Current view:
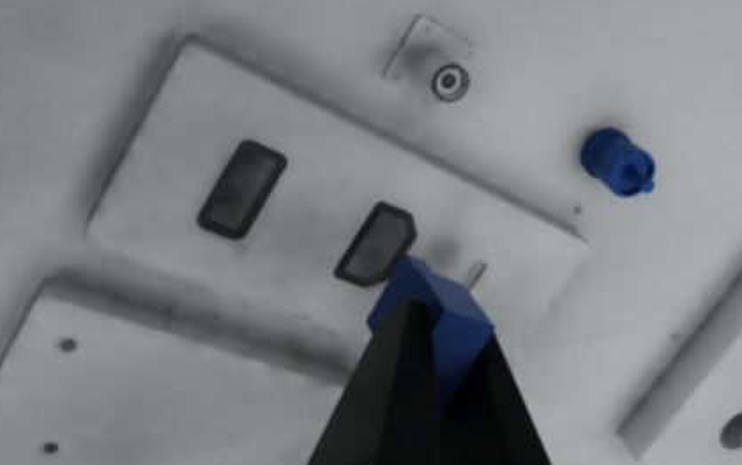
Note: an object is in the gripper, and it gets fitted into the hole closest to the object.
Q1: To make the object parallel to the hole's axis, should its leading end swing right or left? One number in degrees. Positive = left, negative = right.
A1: -5
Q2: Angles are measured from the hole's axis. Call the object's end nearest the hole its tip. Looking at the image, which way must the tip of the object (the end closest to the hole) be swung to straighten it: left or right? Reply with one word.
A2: right
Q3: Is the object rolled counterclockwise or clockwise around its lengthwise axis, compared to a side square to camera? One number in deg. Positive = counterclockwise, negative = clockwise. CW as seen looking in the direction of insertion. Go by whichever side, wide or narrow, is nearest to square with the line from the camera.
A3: 33
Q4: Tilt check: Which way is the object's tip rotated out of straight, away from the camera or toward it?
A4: The tip is rotated 2° away from the camera.
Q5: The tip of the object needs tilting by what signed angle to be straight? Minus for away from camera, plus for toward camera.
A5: +2°
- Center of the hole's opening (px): (379, 248)
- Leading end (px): (399, 292)
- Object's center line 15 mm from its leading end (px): (421, 329)
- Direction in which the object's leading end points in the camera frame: [-0.33, -0.32, 0.89]
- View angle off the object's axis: 35 degrees
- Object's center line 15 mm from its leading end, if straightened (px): (417, 334)
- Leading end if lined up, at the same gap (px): (397, 292)
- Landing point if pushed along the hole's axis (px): (381, 247)
